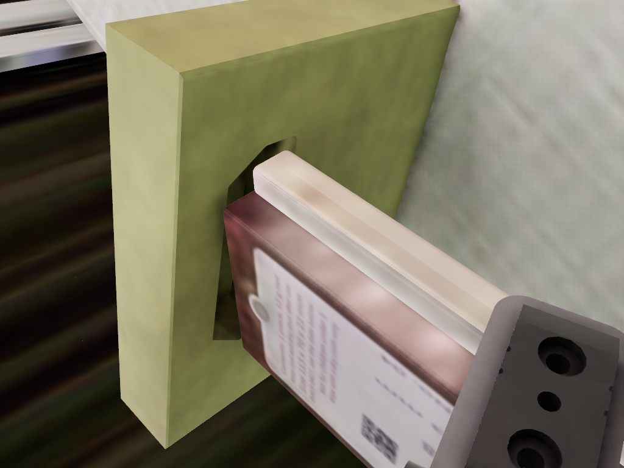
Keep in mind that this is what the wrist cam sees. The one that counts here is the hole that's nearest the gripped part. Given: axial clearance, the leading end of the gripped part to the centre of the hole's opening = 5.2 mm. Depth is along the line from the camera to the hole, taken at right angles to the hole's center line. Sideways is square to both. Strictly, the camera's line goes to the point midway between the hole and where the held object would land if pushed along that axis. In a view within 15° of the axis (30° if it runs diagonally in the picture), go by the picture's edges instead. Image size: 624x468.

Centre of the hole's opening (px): (250, 255)
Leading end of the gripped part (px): (263, 265)
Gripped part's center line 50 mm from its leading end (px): (406, 383)
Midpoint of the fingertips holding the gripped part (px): (511, 435)
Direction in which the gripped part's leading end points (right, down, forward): [-0.69, -0.50, 0.53]
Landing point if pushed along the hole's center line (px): (250, 254)
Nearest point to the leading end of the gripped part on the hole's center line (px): (263, 266)
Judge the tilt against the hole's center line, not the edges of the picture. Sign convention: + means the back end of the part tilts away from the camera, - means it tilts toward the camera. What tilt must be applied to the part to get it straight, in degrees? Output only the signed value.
+4
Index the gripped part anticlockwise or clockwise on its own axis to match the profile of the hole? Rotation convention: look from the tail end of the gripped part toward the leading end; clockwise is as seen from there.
Clockwise
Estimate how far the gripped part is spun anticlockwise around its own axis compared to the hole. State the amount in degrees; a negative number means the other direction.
11
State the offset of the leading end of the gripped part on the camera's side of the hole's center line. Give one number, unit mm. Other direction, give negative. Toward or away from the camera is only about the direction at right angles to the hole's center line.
0.4
